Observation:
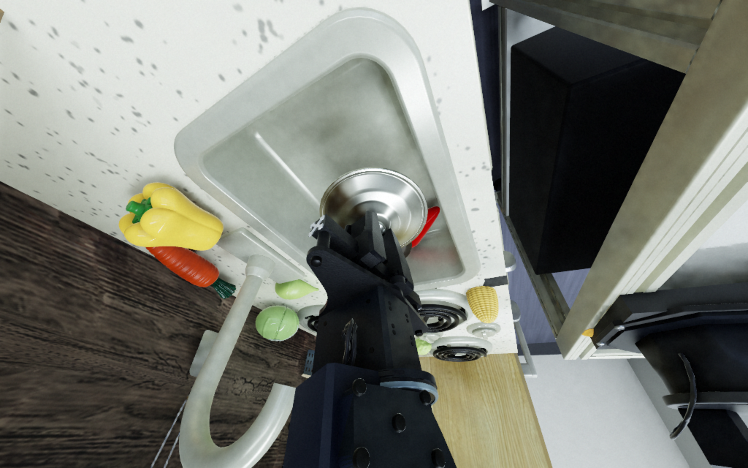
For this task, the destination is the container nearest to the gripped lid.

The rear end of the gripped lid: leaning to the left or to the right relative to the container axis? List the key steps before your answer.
Leading end at (373, 216)
10 mm back along its center line: (373, 224)
If it were straight, that would be at (372, 225)
The difference has a component of 0.7 px to the right
At about 1.24 px/mm, that's 0.7 / 1.24 = 0.6 mm
Its rear end leans asin(0.6 / 10) = 3° that way, so its leading end points to the left
Answer: Right
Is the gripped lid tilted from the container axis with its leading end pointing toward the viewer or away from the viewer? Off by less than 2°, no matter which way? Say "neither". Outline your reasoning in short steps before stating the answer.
If it were straight, the gripped lid would be seen about 45° from end-on
It's seen about 38° from end-on
Its rear end leans 45 - 38 = 7° toward the viewer, so its leading end points away from the viewer
Answer: Away
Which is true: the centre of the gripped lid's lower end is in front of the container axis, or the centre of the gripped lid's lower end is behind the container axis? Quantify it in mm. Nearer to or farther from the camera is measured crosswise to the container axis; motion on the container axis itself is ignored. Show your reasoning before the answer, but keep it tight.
Leading end at (373, 216), container at (358, 232)
Gap along the axis ≈ 6.1 mm
Pushed straight in, it lands at (374, 211)
Its miss has a component of 22.5 px toward the viewer
Scale that way ≈ 0.76 px/mm
Offset = 22.5 / 0.76 = 29.6 mm
Answer: 29.6 mm in front
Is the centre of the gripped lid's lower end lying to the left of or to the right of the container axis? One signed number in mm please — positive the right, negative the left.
11.7
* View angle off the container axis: 50°
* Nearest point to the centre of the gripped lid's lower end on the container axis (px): (357, 237)
